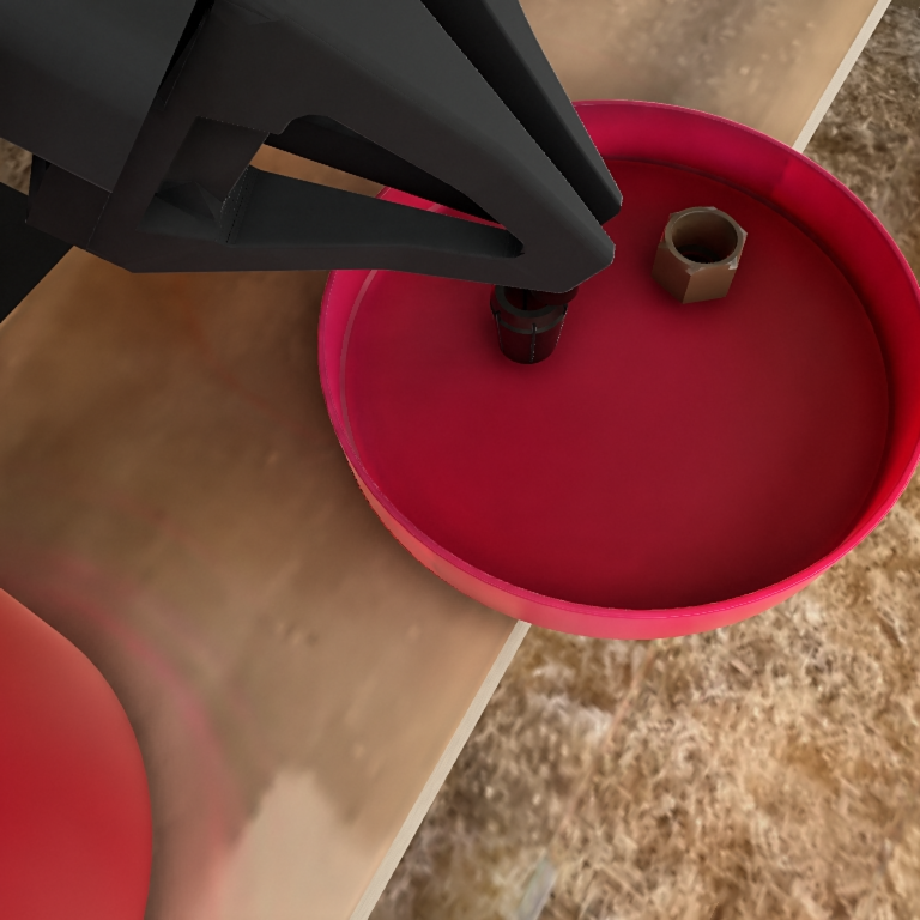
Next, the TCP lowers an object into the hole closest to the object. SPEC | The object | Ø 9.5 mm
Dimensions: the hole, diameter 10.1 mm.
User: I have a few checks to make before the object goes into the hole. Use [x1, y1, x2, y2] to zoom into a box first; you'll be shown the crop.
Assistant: [480, 230, 640, 390]
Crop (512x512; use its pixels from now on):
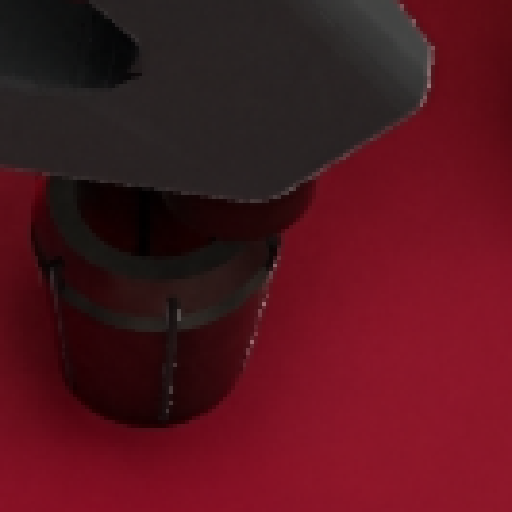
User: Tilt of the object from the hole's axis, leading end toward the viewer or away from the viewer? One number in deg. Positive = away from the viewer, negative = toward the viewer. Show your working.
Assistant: If it were straight, the object would be seen about 37° from end-on
It's seen about 36° from end-on
Its tail end leans 37 - 36 = 1° toward the viewer, so its leading end points away from the viewer
Answer: +1
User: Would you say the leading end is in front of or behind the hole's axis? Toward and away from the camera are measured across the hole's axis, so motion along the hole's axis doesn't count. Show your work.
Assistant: Leading end at x=238, y=179, hole at x=157, y=189
Gap along the axis ≈ 2.9 mm
Pushed straight in, it lands at x=235, y=208
Its miss has a component of 15.2 px toward the viewer
Scale that way ≈ 13.38 px/mm
Offset = 15.2 / 13.38 = 1.1 mm
Answer: in front
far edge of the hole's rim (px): x=162, y=121
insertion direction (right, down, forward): [0.04, 0.43, 0.90]
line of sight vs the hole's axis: 37°
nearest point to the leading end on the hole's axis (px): x=159, y=160
